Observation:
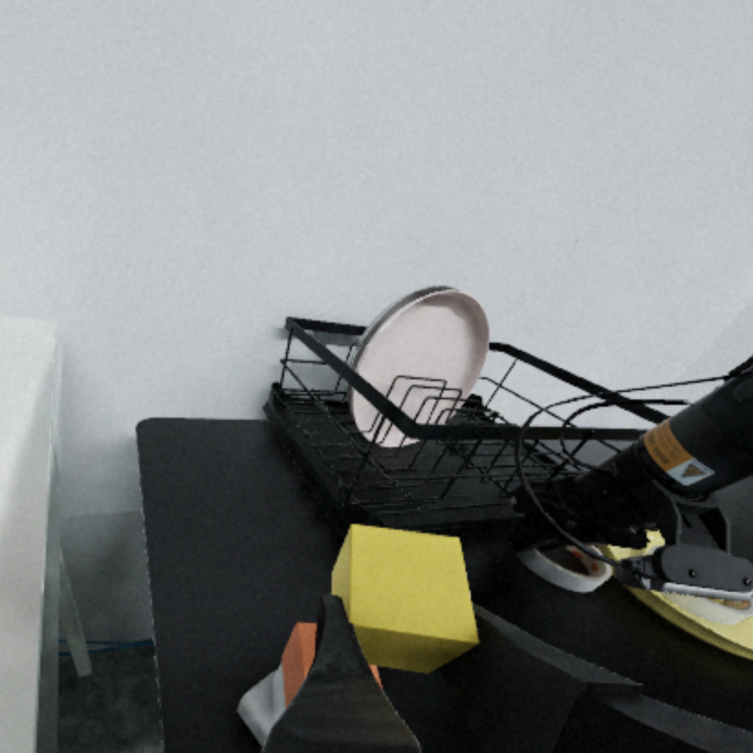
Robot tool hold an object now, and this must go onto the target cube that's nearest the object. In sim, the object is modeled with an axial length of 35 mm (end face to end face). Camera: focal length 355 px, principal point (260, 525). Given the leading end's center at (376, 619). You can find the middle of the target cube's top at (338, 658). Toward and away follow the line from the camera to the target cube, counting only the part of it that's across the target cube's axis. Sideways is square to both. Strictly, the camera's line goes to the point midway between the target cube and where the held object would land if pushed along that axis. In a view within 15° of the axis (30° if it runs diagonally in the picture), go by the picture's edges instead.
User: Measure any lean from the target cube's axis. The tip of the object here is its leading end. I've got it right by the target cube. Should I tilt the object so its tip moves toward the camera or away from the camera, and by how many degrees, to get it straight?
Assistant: Tip toward the camera, 15°
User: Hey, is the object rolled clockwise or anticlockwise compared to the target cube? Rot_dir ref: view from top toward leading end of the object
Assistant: clockwise
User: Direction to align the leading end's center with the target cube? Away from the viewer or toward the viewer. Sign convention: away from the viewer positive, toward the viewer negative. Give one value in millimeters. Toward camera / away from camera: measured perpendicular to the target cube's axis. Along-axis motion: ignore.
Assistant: 0
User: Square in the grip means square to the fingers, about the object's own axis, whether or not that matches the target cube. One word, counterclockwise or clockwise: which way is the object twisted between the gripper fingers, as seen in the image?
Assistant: clockwise
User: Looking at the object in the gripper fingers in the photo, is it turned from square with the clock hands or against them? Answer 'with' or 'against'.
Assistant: with
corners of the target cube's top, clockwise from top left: (296, 621), (365, 625), (387, 700), (306, 698)
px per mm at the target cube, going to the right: 2.4
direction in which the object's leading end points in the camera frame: [0.00, 0.57, 0.82]
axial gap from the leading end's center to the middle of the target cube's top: 36 mm
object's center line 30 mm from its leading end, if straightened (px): (413, 567)
